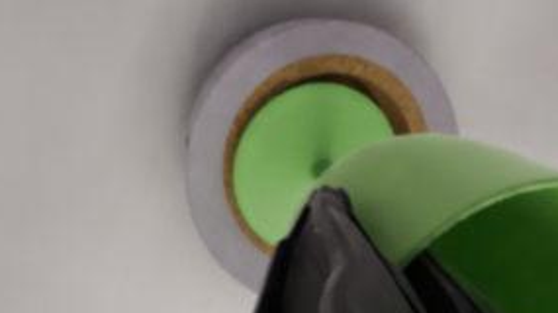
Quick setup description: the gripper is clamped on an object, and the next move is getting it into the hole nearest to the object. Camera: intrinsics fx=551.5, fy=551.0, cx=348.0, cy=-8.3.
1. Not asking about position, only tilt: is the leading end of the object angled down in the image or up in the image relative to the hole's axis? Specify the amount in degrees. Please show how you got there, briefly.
Leading end at (318, 167)
50 mm back along its center line: (351, 203)
If it were straight, that would be at (348, 203)
The difference has a component of 0.8 px down in the image
At about 2.79 px/mm, that's 0.8 / 2.79 = 0.3 mm
Its rear end leans asin(0.3 / 50) = 0° that way
Final answer: 0°
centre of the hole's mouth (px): (332, 160)
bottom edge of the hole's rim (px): (331, 249)
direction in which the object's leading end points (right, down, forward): [-0.29, 0.04, 0.96]
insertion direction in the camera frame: [-0.27, 0.04, 0.96]

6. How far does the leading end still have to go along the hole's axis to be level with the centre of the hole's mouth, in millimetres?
Unclear at this size: about 0 to 26 mm. A closer look would help.
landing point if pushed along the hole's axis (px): (317, 165)
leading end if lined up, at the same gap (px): (333, 162)
